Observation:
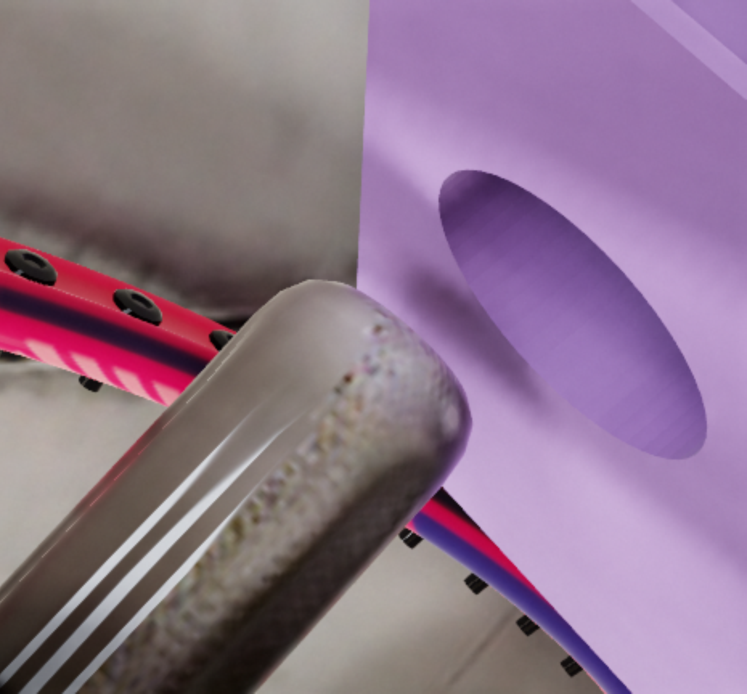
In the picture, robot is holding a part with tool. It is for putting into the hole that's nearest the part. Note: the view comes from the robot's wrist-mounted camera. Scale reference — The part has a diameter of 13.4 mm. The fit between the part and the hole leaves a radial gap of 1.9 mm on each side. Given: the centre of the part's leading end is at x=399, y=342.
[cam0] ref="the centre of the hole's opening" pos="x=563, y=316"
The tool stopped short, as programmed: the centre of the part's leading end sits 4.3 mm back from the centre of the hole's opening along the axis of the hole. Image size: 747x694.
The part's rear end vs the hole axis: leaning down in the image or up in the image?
Down
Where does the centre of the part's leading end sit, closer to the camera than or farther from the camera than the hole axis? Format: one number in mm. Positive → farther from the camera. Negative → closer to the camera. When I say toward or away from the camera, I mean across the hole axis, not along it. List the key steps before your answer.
Leading end at x=399, y=342, hole at x=563, y=316
Gap along the axis ≈ 4.3 mm
Pushed straight in, it lands at x=459, y=293
Its miss has a component of 63.1 px farther from the camera
Scale that way ≈ 6.62 px/mm
Offset = 63.1 / 6.62 = 9.5 mm
Final answer: 9.5
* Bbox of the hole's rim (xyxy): [439, 169, 706, 459]
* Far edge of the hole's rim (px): x=515, y=349
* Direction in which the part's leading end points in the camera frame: [0.68, -0.72, 0.11]
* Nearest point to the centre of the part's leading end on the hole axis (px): x=495, y=372
